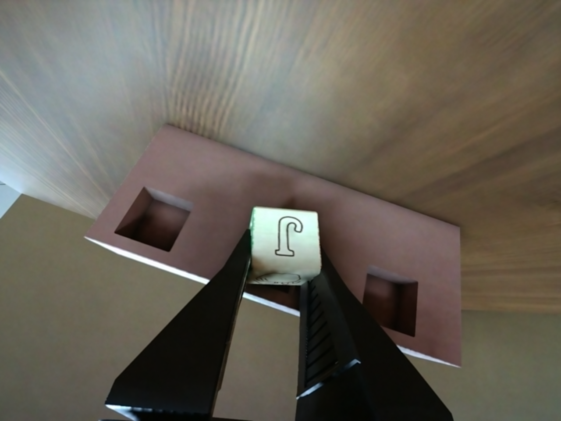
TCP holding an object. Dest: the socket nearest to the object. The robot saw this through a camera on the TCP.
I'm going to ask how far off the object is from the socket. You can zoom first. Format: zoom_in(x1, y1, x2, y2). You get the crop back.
zoom_in(200, 200, 340, 340)
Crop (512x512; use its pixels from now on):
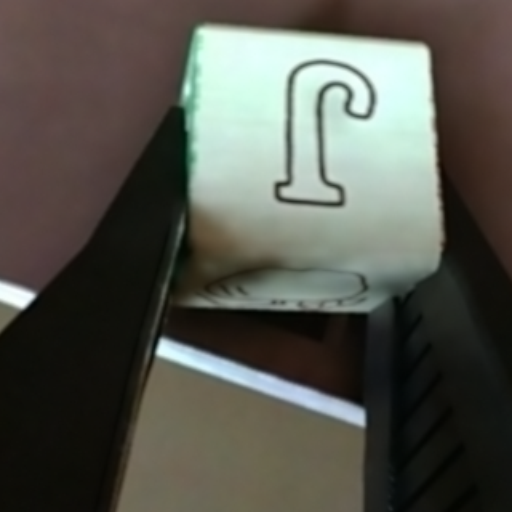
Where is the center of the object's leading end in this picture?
(274, 207)
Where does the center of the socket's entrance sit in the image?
(270, 214)
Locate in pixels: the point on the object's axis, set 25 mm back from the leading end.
(310, 150)
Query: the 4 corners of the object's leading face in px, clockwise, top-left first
(177, 107), (369, 121), (377, 314), (165, 307)
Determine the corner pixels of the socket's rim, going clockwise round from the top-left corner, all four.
(207, 91), (392, 155), (339, 348), (136, 278)
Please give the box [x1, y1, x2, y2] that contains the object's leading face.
[165, 107, 377, 314]
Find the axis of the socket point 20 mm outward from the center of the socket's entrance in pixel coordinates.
(288, 182)
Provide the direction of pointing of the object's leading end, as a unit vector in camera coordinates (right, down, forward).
[-0.20, 0.45, 0.87]
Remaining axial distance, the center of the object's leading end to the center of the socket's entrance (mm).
Hard to tell when looking along the axis: probably 0 to 7 mm. A look from the side would help.
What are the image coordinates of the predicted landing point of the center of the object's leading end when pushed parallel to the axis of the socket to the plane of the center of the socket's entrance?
(271, 213)
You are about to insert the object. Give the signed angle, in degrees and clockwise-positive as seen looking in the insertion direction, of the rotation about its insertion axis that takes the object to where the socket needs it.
+17°
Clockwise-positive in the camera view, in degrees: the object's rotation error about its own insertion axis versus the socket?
-17°
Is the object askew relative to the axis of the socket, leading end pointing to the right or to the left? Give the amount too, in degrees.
left, 3 deg
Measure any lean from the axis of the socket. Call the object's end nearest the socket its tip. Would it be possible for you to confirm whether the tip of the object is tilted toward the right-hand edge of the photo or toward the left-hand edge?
It is tilted toward the left-hand edge.
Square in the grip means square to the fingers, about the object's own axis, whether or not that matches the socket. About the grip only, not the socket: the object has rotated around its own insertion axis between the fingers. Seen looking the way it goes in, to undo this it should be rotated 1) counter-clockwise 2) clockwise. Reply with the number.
2
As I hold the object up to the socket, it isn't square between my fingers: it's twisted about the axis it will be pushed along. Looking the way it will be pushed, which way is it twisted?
Counterclockwise
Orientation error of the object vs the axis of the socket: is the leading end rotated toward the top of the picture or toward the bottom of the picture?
down
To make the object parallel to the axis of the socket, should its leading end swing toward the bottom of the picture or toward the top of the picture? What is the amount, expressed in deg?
up, 4 deg
